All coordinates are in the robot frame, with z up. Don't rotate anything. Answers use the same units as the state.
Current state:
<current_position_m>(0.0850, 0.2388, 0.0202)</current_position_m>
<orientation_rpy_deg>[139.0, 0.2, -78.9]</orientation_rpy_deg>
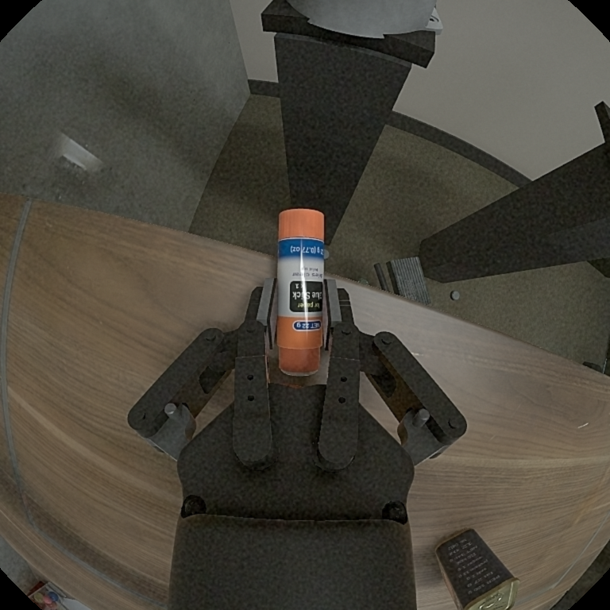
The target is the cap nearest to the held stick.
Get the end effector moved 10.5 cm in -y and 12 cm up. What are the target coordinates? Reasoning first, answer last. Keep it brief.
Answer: Now at (0.0850, 0.2388, 0.0202)
Move by (0.0000, -0.1050, 0.1200)
x: 0.0850 + 0.0000 = 0.0850
y: 0.2388 - 0.1050 = 0.1338
z: 0.0202 + 0.1200 = 0.1402
Answer: (0.0850, 0.1338, 0.1402)
